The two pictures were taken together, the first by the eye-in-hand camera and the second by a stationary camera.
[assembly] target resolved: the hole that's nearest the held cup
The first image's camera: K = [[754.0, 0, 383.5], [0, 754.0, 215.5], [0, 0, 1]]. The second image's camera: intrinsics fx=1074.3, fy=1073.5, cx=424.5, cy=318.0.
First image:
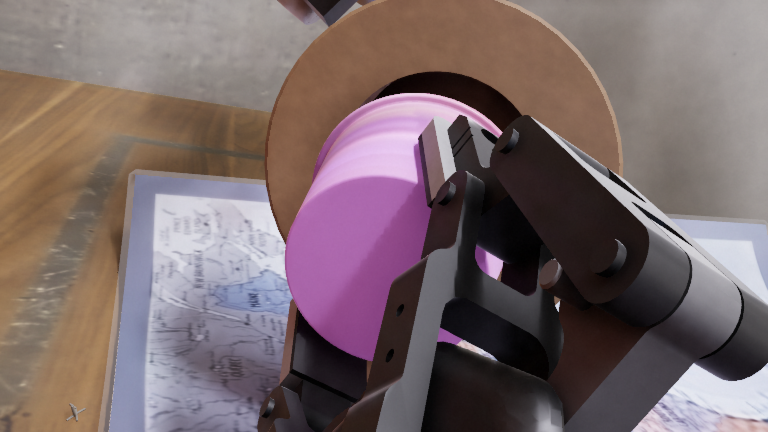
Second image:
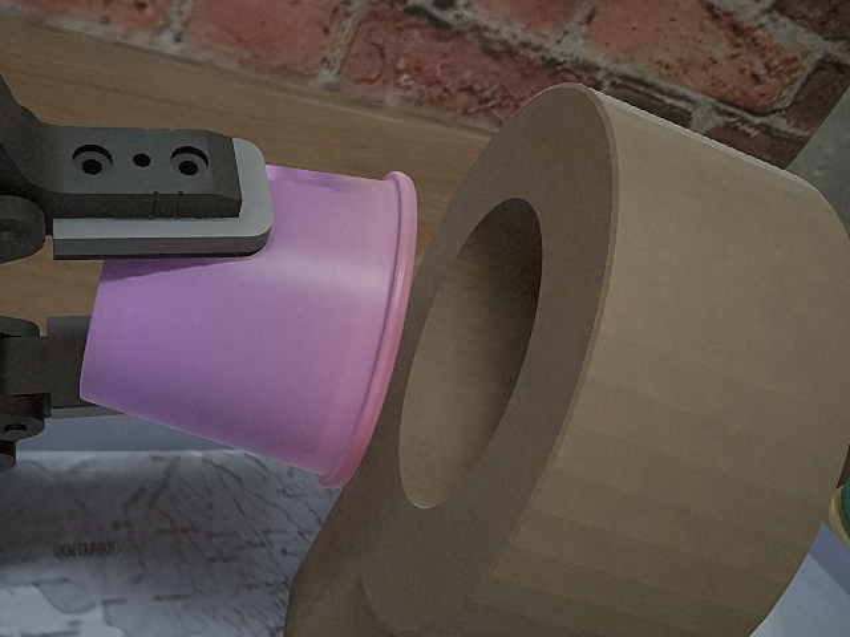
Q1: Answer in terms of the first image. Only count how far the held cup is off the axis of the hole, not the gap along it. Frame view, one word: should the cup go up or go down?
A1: up

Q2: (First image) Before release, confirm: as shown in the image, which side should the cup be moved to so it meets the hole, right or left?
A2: Right

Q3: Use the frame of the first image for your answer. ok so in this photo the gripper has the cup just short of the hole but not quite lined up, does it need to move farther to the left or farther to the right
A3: farther to the right

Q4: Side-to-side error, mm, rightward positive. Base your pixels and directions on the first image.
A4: -3.0 mm

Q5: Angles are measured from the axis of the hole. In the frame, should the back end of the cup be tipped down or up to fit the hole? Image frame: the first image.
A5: up
